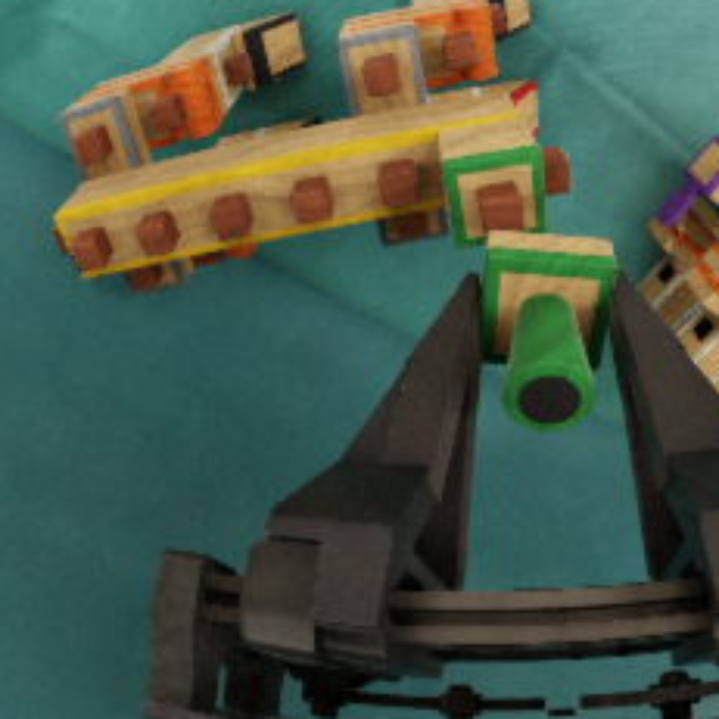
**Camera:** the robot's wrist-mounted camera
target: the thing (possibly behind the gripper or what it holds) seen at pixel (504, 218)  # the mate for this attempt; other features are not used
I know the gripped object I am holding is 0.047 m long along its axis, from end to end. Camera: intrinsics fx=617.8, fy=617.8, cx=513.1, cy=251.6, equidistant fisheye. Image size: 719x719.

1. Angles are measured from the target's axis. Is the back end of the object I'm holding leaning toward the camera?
Yes.
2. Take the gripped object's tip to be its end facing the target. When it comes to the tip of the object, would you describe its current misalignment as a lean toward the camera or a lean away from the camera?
Away
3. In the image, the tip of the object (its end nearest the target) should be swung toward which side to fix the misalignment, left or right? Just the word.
left
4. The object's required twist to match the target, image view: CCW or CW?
CCW
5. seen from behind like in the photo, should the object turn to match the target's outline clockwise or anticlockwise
anticlockwise
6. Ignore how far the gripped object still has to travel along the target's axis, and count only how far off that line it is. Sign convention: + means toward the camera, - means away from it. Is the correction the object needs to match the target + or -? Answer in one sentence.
The correction is +.
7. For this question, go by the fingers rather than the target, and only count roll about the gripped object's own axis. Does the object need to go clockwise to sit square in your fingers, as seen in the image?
No
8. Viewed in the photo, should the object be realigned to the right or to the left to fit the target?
Left
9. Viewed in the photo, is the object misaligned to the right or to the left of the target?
Right
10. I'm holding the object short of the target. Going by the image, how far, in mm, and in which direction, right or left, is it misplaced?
3.8 mm, right
